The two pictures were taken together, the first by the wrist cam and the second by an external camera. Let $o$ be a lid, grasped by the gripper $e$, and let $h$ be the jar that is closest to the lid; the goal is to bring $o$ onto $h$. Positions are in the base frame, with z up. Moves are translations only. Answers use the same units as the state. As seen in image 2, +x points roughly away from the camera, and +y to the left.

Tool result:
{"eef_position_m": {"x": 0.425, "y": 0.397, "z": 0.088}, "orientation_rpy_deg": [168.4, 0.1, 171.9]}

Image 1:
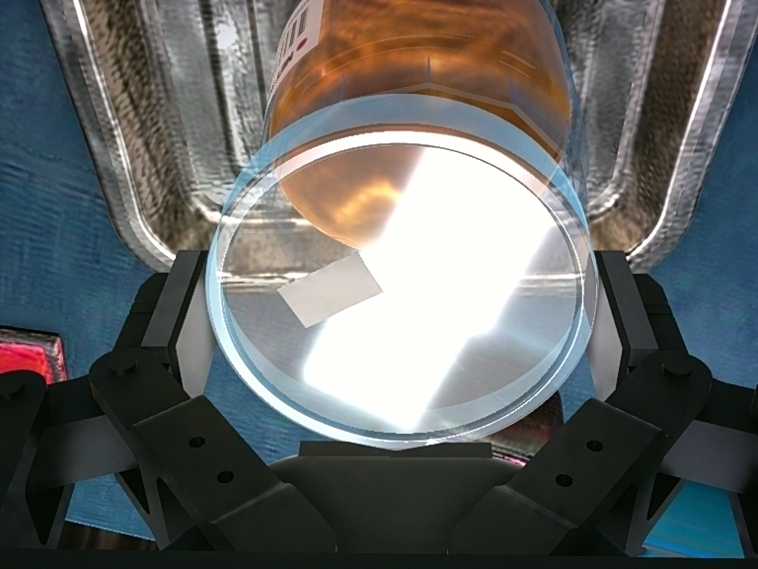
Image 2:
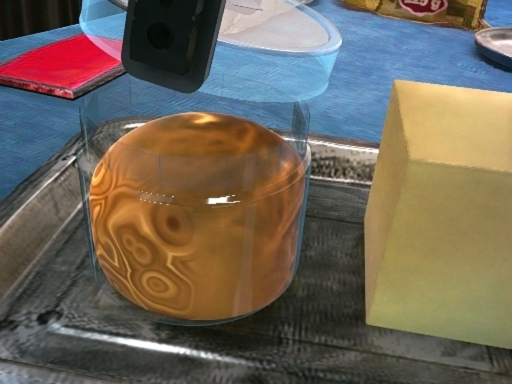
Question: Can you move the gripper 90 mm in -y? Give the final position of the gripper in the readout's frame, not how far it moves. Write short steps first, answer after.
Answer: Now at {"x": 0.425, "y": 0.397, "z": 0.088}
Move by {"x": 0.000, "y": -0.090, "z": 0.000}
x: 0.425 + 0.000 = 0.425
y: 0.397 - 0.090 = 0.307
z: 0.088 + 0.000 = 0.088
Answer: {"x": 0.425, "y": 0.307, "z": 0.088}
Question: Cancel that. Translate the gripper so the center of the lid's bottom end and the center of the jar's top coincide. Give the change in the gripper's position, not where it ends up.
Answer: {"x": -0.004, "y": 0.004, "z": -0.021}
